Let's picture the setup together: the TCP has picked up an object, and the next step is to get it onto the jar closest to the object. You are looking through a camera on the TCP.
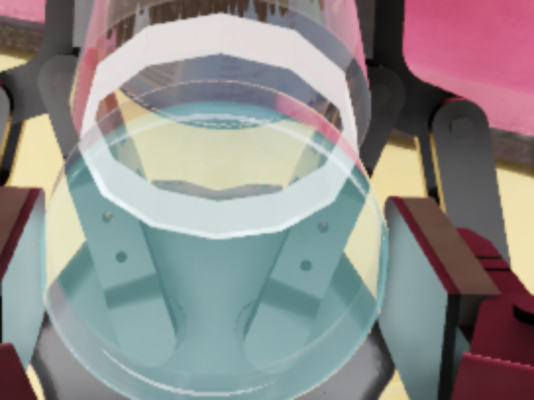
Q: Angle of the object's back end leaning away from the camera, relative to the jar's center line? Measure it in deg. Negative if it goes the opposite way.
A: -24
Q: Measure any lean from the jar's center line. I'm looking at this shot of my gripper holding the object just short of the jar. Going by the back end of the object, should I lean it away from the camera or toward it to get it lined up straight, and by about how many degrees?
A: Away from the camera, 24°
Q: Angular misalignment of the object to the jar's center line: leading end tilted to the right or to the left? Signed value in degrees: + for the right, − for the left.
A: -2
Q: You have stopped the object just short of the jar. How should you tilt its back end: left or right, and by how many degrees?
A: Left, 2°
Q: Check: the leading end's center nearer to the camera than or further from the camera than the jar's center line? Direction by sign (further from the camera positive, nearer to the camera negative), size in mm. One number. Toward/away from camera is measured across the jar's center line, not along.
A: 4
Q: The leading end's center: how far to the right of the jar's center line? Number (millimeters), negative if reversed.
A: 0
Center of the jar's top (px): (217, 152)
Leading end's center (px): (212, 235)
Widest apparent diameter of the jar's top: 276 px
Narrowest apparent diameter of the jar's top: 191 px
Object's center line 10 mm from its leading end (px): (213, 265)
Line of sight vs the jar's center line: 47°
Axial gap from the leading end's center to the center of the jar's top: 15 mm
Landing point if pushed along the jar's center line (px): (215, 169)
